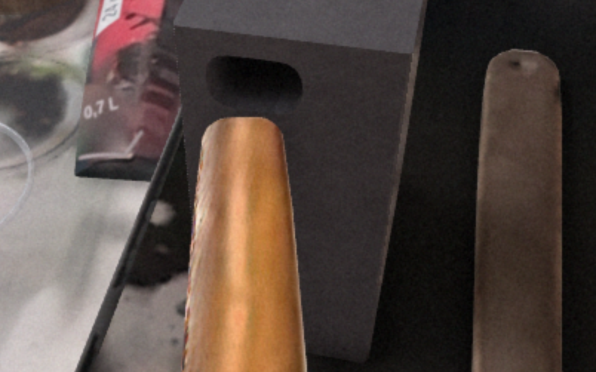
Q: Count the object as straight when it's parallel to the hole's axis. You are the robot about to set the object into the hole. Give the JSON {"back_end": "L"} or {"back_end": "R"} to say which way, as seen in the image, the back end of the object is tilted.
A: {"back_end": "R"}

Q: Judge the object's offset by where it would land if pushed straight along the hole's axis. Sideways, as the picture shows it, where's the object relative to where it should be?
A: Too far right

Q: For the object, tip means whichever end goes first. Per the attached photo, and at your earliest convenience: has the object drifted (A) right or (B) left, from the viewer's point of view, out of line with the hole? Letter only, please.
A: A

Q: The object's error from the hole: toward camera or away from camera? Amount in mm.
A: Toward camera, 3.3 mm.

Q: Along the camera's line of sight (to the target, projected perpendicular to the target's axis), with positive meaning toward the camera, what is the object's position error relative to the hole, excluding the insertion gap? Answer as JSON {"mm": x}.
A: {"mm": 3.3}

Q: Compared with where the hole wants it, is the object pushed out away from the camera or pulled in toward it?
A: Pulled in
